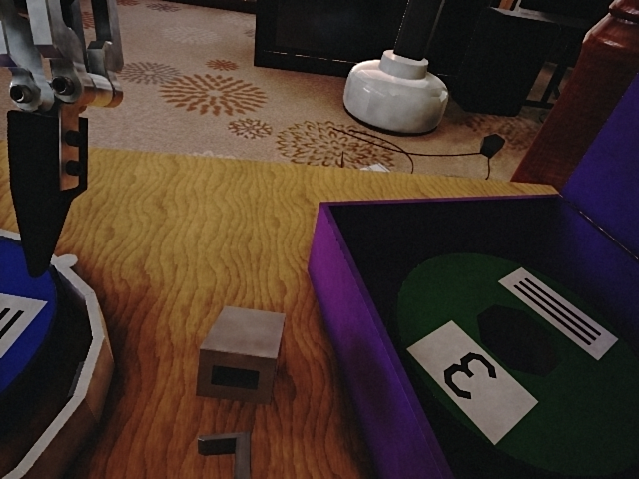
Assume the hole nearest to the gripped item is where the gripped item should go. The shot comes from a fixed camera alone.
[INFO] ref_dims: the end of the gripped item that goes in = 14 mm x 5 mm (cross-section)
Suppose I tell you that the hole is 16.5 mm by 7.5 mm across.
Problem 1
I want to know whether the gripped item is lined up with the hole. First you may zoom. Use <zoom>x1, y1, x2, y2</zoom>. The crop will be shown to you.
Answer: <zoom>160, 319, 320, 479</zoom>
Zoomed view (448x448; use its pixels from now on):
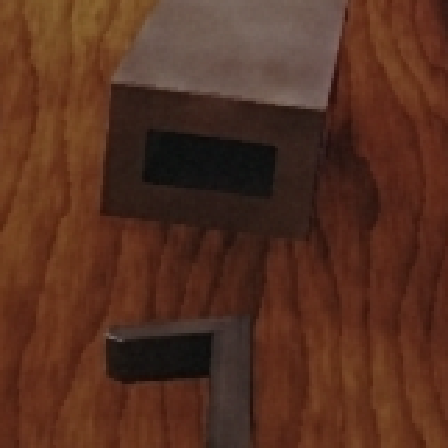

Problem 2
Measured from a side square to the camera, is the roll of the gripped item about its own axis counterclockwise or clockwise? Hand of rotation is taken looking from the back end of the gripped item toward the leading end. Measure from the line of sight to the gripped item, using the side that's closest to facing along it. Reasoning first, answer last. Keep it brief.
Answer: Across its leading end, its midline runs from (106, 344) to (254, 333)
Square to the camera, that would run from (107, 339) to (253, 338)
So it's rolled about 5° counterclockwise
So: Counterclockwise

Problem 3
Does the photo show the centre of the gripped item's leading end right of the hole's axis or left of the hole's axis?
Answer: Right
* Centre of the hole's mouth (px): (209, 164)
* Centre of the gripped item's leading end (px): (181, 338)
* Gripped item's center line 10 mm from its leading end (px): (173, 422)
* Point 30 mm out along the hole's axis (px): (146, 337)
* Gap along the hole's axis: 32.2 mm
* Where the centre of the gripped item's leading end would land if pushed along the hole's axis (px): (241, 152)
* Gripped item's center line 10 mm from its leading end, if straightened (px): (154, 421)
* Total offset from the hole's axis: 4.4 mm
